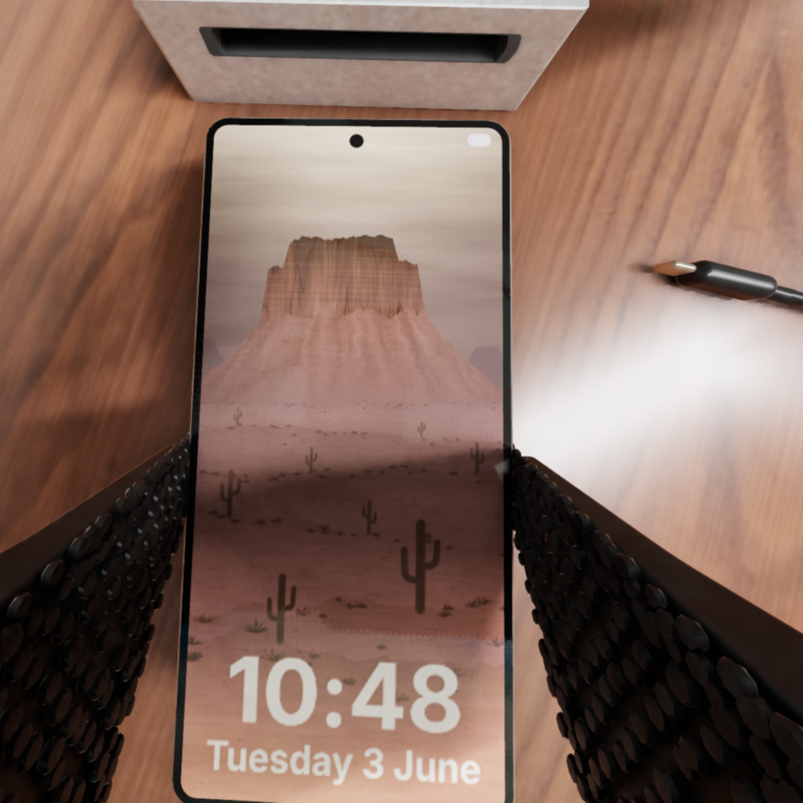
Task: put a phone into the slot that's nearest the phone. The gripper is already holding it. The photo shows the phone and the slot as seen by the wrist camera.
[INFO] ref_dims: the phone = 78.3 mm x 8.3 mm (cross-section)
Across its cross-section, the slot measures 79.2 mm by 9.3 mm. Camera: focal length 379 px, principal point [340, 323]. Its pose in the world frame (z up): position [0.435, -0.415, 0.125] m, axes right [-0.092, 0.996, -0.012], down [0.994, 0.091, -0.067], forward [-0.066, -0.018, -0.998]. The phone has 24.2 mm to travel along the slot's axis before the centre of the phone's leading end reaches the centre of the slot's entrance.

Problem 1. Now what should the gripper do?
Shift the phone 2.3 mm to the far side. Then slide it straight in.
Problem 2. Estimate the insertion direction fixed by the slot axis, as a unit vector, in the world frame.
[-1.00, -0.05, 0.00]
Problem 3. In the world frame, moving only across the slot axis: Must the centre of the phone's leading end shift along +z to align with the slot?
no
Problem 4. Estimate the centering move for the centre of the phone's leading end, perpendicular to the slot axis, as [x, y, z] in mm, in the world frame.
[0.0, -0.3, -2.3]
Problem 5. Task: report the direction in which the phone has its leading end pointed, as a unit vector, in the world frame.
[-1.00, -0.06, 0.00]
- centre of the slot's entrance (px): [359, 45]
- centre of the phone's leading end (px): [357, 125]
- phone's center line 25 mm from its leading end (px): [354, 218]
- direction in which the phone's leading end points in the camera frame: [0.03, -1.00, 0.07]
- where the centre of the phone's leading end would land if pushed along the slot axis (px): [360, 38]
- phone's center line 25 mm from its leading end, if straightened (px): [353, 218]
